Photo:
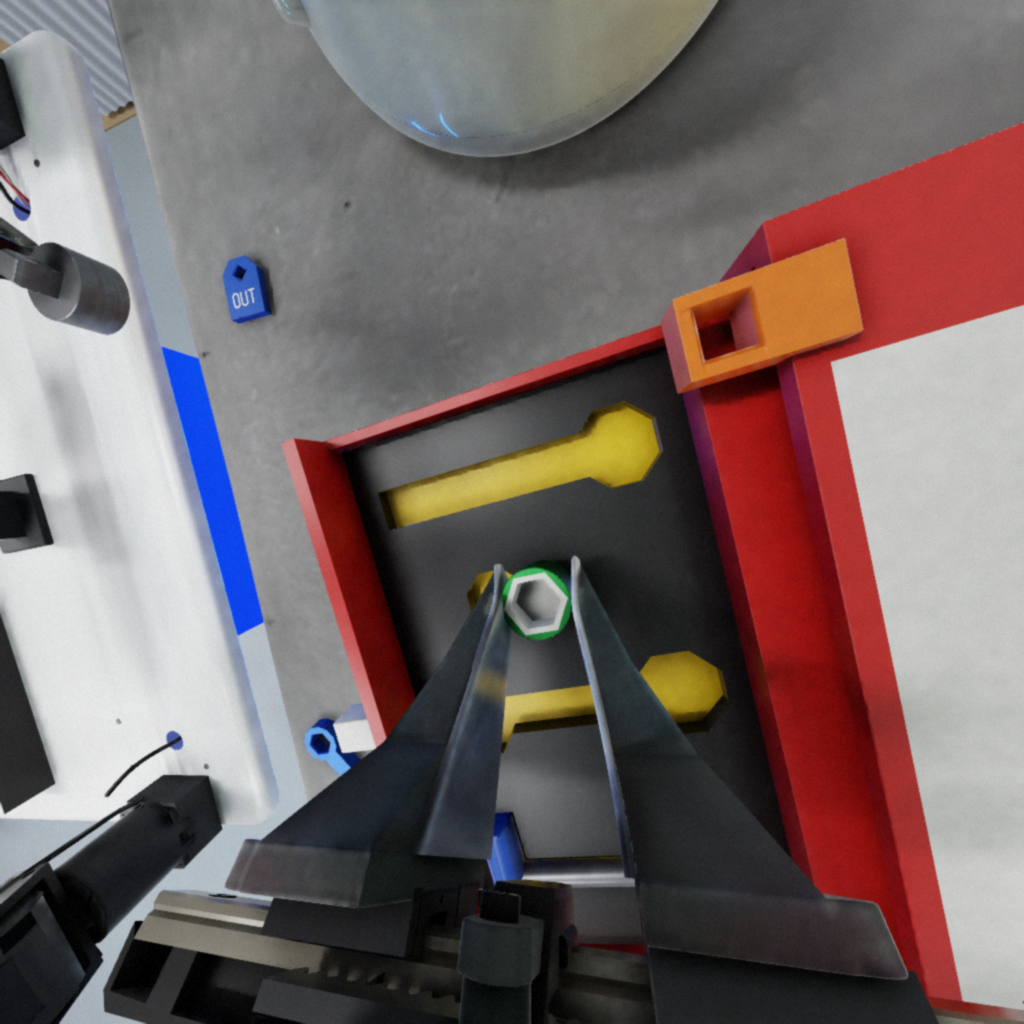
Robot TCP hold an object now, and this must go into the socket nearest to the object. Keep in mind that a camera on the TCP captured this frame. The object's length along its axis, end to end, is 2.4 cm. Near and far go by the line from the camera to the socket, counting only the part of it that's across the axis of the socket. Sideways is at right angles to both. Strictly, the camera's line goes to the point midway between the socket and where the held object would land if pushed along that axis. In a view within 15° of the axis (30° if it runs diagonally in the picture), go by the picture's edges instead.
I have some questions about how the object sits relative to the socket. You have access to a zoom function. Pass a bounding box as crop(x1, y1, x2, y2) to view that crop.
crop(400, 450, 660, 710)
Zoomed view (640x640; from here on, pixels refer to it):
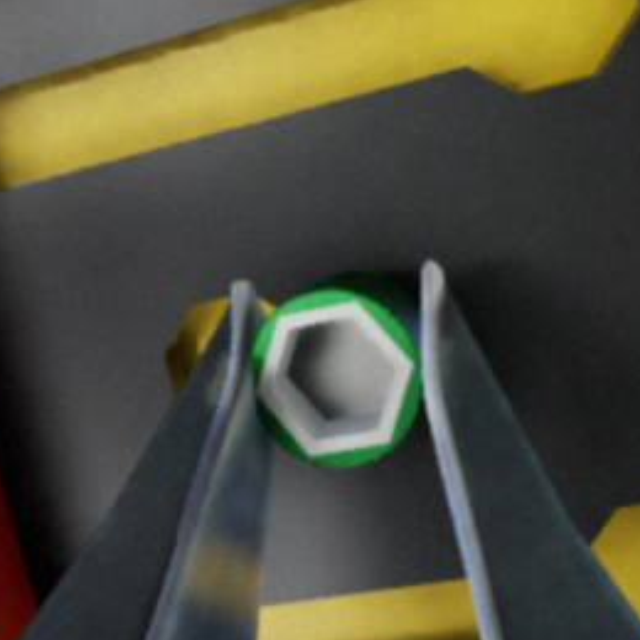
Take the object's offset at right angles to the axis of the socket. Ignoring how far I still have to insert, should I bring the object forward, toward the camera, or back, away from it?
I should bring it back.
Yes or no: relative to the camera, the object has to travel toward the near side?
No
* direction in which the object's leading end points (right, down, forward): [0.22, 0.04, 0.98]
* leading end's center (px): (356, 343)
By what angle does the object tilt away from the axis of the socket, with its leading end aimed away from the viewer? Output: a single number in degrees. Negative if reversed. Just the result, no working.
7
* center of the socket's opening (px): (240, 370)
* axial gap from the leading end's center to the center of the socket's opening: 0.4 cm
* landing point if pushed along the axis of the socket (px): (359, 335)
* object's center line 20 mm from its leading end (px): (337, 371)
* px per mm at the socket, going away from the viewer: 5.8
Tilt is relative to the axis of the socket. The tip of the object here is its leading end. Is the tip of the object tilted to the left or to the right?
The tip is tilted to the right.
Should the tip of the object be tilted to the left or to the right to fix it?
The tip should be tilted to the left.
